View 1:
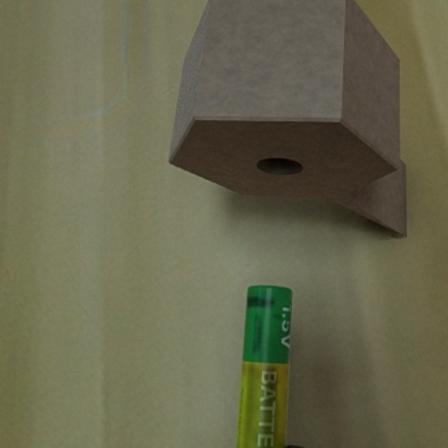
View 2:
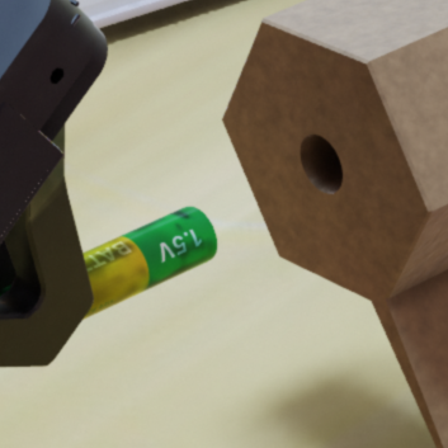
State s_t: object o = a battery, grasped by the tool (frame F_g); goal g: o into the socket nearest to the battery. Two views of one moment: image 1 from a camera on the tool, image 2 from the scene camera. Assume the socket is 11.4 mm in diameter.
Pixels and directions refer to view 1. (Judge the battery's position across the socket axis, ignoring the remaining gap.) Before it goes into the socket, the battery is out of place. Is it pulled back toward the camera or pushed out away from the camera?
Pushed out
